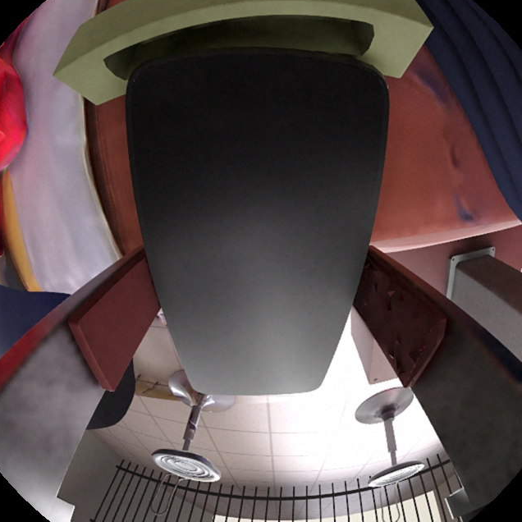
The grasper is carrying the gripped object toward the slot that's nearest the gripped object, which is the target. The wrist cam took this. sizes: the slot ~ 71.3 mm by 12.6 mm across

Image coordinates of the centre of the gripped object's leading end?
[259, 49]

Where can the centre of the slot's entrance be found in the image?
[228, 37]

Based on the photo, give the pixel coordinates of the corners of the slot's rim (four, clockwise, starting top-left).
[98, 60], [378, 24], [365, 56], [122, 81]

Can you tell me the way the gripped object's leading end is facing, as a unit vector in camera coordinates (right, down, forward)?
[0.01, -0.86, -0.51]

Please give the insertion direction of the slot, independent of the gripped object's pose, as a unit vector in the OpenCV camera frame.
[0.00, -1.00, -0.06]

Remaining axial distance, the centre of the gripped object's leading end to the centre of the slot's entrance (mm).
3.6 mm

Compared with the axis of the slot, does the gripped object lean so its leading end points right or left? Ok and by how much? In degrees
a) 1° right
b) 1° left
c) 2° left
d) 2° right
c

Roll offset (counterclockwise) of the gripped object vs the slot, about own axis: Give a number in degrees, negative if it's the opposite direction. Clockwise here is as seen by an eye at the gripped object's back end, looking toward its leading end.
-8

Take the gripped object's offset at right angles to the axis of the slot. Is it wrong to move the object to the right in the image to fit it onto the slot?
Yes

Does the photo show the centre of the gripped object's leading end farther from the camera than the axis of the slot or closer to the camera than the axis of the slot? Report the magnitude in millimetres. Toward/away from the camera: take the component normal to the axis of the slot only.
farther, 1.1 mm

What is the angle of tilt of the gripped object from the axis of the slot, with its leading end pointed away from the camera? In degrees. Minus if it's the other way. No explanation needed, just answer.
-27
